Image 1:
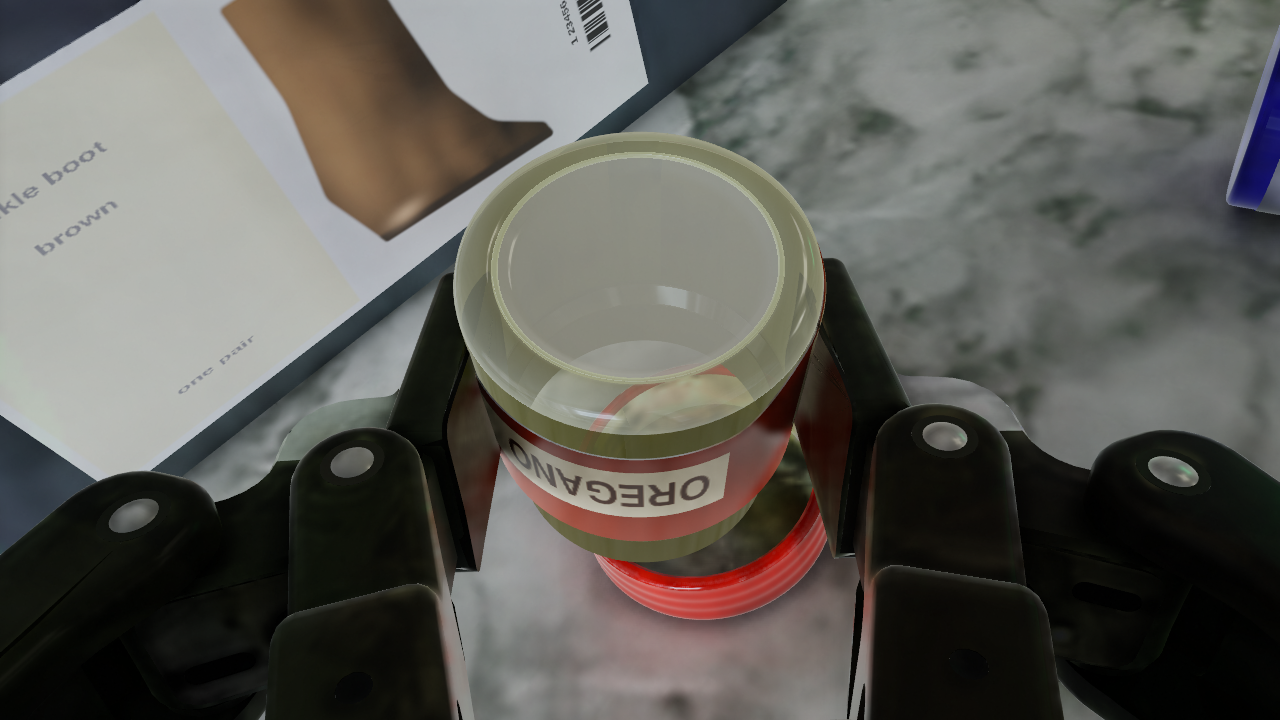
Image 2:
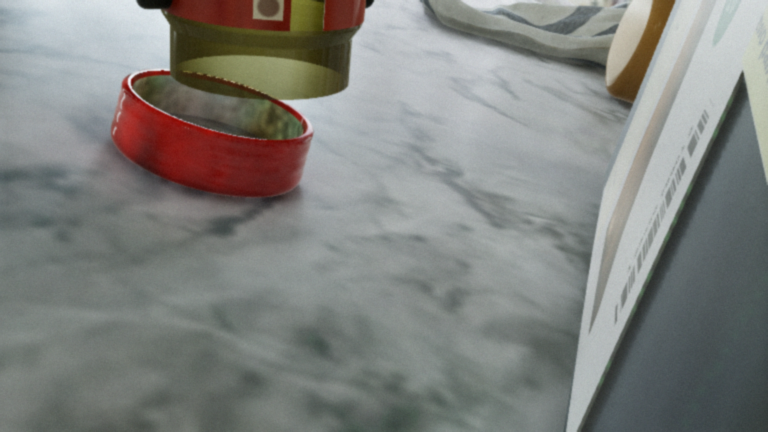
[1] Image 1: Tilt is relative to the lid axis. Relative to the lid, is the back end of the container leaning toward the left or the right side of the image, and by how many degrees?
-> Toward the right side, 9.1 degrees

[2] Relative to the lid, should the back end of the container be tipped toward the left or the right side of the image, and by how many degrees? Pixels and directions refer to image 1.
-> Toward the left side, 9.1 degrees

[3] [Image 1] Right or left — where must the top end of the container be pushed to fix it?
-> It must be pushed to the left.

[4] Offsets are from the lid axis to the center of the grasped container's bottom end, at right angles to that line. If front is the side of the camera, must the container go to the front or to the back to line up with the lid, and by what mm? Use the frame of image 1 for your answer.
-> To the front, 2 mm.

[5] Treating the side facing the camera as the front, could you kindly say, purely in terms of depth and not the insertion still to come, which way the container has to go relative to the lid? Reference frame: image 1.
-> Toward the front

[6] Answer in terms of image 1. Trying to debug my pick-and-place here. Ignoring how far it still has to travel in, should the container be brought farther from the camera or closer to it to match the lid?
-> Closer

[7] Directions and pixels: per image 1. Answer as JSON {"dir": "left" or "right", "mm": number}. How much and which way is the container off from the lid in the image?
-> {"dir": "left", "mm": 7}

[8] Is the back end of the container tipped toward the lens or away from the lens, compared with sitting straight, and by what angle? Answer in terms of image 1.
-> Toward the lens, 8.5°

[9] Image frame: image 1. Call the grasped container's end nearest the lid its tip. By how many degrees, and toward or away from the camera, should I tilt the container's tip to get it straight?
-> 8.5 degrees, toward the camera.
